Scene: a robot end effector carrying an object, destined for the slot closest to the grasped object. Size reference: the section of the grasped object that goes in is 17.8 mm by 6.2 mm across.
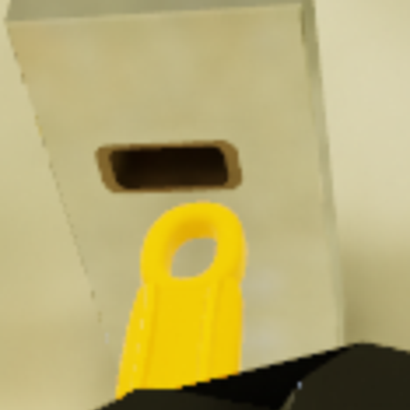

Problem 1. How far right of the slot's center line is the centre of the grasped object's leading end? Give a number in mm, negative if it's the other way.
7
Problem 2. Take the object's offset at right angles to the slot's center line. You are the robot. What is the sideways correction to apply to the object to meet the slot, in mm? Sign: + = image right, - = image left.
-7 mm
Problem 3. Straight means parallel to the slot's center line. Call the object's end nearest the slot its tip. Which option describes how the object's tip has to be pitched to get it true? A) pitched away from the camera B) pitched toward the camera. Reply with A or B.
B
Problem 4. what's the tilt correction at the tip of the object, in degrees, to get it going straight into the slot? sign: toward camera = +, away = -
+6.5°
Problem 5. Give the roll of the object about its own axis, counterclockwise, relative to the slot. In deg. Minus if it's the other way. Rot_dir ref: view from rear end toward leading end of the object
3.6
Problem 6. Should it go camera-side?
No.
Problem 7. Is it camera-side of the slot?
Yes.
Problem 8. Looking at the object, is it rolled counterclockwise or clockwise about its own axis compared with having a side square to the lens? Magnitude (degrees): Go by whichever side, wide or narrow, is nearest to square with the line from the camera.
Counterclockwise, 16.7°
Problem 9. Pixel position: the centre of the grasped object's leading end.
(199, 211)
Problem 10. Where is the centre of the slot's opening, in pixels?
(169, 167)
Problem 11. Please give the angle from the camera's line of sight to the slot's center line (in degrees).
46.6°
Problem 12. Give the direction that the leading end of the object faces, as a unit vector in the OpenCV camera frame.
[0.10, -0.66, 0.75]
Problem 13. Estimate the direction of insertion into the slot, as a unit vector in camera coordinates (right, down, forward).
[0.10, -0.74, 0.67]
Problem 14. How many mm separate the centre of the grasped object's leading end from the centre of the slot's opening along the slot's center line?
22 mm
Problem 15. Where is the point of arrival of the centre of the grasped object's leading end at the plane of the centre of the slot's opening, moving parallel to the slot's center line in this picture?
(209, 123)
